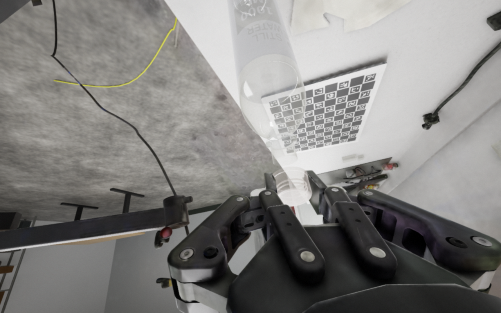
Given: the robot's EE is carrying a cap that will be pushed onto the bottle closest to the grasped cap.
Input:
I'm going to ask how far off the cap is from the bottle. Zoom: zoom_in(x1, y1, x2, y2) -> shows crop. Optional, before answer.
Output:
zoom_in(220, 110, 350, 240)
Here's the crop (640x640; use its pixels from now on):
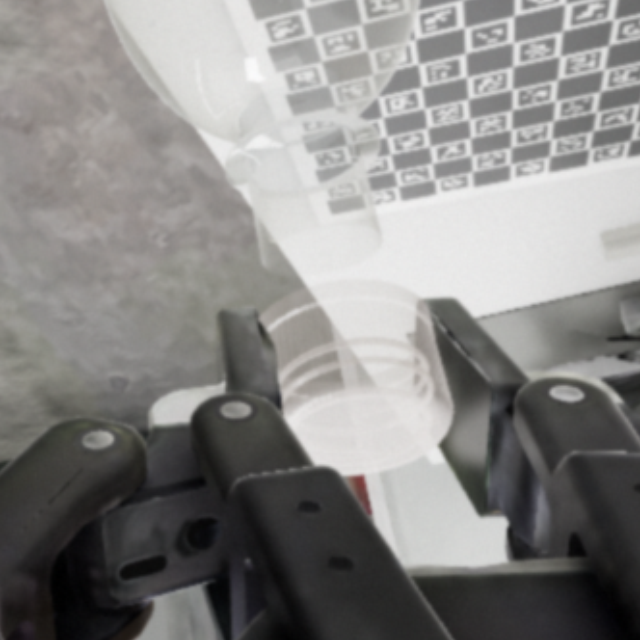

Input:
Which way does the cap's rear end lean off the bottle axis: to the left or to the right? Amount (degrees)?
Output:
left, 1°

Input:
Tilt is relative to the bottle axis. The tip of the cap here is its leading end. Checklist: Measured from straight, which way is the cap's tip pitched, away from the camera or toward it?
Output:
The tip is pitched 16° away from the camera.

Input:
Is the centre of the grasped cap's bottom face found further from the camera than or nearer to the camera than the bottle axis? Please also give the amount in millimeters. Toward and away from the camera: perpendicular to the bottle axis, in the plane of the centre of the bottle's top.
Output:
nearer, 10.8 mm

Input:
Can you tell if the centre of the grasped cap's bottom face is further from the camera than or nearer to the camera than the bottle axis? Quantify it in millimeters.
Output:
nearer, 10.8 mm
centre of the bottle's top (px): [304, 167]
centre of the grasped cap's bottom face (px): [339, 334]
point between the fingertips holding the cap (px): [333, 350]
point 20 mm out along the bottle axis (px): [323, 258]
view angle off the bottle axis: 62°
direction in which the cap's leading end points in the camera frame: [-0.03, -0.75, 0.66]
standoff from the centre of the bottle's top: 38.9 mm
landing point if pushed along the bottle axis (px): [298, 141]
